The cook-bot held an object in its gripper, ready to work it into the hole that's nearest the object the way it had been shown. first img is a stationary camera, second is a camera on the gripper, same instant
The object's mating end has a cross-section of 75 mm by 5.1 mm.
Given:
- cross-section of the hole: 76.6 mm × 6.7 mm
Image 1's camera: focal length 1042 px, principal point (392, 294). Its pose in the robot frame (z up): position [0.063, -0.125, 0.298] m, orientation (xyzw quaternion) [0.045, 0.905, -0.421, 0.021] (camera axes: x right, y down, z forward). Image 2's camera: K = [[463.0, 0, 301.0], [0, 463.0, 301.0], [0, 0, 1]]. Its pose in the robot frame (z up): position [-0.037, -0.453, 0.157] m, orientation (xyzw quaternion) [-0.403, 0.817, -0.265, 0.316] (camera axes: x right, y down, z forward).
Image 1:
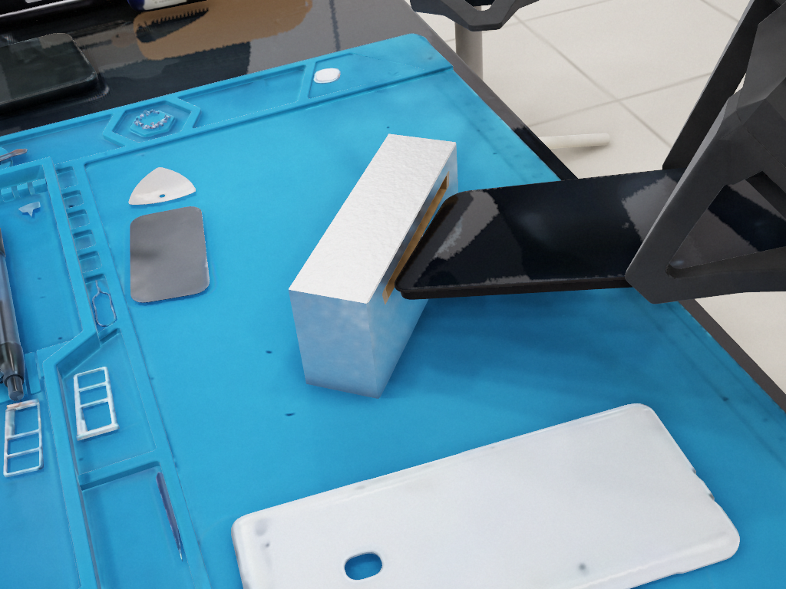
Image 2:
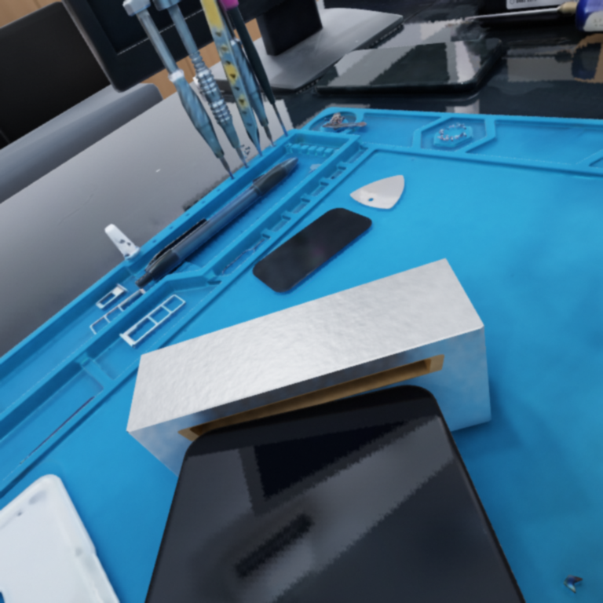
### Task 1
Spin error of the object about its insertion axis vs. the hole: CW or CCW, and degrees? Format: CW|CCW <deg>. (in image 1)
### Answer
CW 4
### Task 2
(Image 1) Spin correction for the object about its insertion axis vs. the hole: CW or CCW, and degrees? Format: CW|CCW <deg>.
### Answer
CCW 4
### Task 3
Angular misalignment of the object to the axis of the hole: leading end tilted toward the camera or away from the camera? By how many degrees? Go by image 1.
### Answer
away, 10°
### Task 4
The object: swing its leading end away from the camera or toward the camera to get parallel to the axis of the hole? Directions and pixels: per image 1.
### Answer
toward
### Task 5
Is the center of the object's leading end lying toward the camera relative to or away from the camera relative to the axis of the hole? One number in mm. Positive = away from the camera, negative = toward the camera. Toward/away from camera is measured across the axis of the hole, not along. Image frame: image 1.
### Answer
+1.3
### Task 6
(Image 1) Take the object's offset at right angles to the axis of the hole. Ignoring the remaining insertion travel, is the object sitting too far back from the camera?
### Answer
Yes.
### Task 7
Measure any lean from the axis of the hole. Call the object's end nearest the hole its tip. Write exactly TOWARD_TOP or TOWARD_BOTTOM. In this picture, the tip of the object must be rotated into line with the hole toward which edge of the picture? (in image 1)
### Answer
TOWARD_TOP
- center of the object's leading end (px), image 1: (421, 243)
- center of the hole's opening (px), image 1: (418, 234)
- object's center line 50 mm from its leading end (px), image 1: (537, 234)
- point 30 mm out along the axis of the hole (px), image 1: (490, 245)
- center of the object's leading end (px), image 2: (308, 411)
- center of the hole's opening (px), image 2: (308, 400)
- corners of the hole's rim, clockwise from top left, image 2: (190, 427), (430, 357), (433, 371), (200, 438)
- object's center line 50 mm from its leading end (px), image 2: (316, 569)
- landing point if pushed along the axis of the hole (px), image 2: (308, 407)
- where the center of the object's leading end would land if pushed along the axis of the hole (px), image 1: (418, 242)
